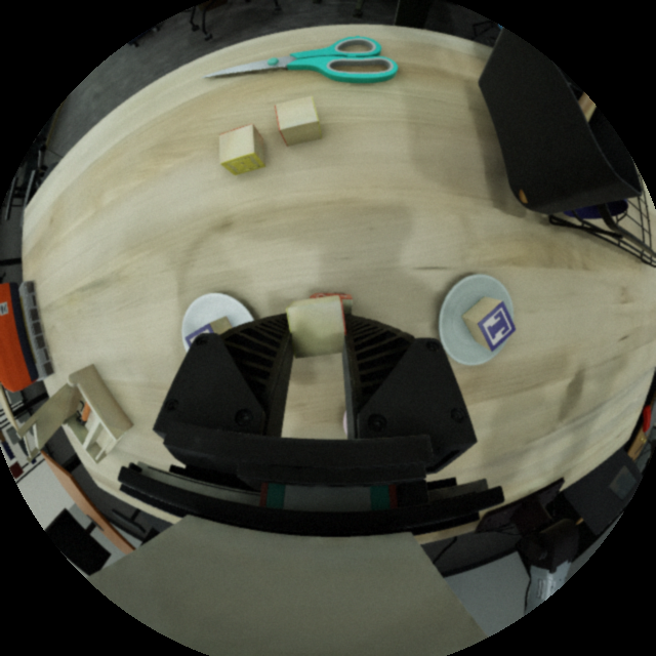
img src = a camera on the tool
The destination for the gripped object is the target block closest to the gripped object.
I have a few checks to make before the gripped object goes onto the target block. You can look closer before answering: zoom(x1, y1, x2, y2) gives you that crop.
zoom(260, 250, 380, 370)
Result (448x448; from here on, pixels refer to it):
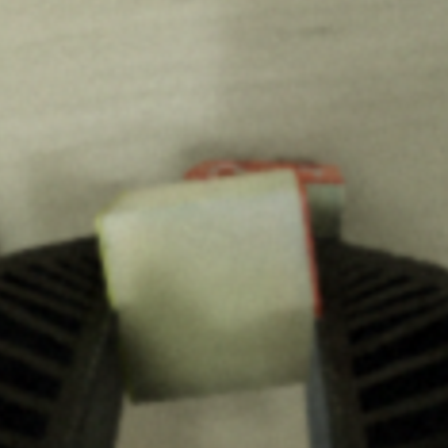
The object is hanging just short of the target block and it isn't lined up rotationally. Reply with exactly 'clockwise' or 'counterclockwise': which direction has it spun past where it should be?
counterclockwise
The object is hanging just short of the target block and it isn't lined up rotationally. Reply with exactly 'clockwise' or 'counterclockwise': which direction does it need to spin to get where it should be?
clockwise
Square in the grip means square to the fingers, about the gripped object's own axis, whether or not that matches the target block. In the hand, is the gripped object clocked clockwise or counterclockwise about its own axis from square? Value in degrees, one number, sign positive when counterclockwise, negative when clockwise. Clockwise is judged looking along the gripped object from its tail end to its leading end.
9
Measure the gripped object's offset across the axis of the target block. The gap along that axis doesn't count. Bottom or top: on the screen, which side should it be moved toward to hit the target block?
bottom
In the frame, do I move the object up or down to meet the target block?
down
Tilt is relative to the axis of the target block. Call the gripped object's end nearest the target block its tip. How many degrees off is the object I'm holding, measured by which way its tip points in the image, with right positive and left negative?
-3°
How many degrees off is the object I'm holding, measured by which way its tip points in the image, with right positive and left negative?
-3°
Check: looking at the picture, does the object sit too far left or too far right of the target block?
Too far left
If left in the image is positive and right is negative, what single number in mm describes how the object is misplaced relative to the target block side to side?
+6.6 mm
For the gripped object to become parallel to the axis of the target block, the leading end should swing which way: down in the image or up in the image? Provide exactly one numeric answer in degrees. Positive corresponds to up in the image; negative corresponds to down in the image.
0
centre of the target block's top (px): (261, 259)
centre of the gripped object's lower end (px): (221, 260)
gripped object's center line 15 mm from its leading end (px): (218, 278)
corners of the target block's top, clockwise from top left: (182, 174), (344, 179), (337, 341), (181, 335)
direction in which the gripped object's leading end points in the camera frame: [0.00, -0.23, 0.97]
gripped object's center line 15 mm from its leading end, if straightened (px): (212, 278)
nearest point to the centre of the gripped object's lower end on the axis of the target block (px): (259, 267)
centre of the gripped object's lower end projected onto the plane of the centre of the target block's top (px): (225, 252)
